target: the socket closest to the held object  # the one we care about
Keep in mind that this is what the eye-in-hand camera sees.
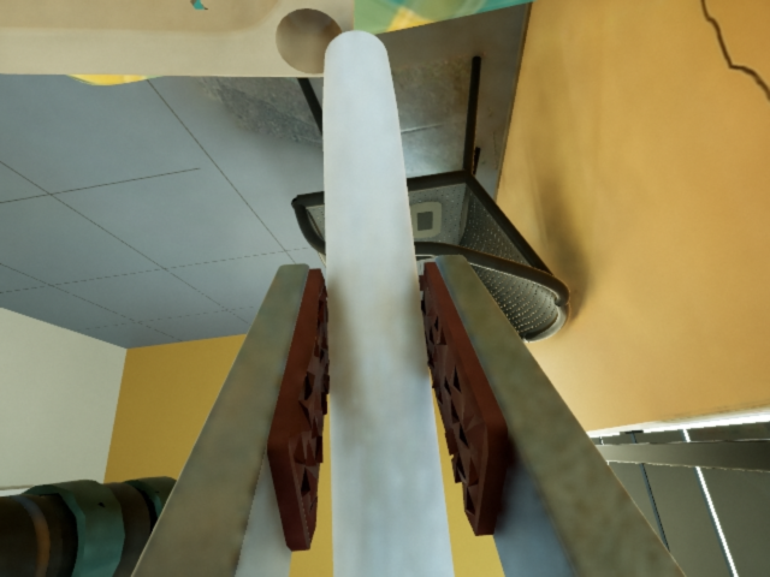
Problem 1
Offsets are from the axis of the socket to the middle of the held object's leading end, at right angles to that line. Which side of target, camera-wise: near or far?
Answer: Far.
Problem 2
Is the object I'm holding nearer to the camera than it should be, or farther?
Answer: It's farther than it should be.
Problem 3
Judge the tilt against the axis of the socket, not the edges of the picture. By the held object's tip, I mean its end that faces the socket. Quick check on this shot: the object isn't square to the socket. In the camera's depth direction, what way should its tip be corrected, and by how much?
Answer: Away from the camera, 2°
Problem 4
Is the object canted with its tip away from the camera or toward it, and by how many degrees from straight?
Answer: Tip toward the camera, 2°
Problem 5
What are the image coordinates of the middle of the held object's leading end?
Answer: (356, 59)
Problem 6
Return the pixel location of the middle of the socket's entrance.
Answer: (310, 43)
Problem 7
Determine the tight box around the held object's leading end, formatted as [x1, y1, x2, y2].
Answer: [324, 29, 387, 85]
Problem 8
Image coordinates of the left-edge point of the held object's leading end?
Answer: (324, 58)
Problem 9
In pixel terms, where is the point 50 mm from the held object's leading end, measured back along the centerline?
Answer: (369, 244)
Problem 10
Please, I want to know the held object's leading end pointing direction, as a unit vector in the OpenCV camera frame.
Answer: [-0.08, -0.93, 0.35]
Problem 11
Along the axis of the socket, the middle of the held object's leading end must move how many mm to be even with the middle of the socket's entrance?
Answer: 3.7 mm
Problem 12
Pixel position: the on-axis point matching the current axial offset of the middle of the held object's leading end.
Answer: (310, 53)
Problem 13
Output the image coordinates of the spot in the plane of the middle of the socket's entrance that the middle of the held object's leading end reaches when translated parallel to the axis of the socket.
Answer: (355, 48)
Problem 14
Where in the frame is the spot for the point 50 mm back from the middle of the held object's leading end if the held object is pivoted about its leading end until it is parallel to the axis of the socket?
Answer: (369, 239)
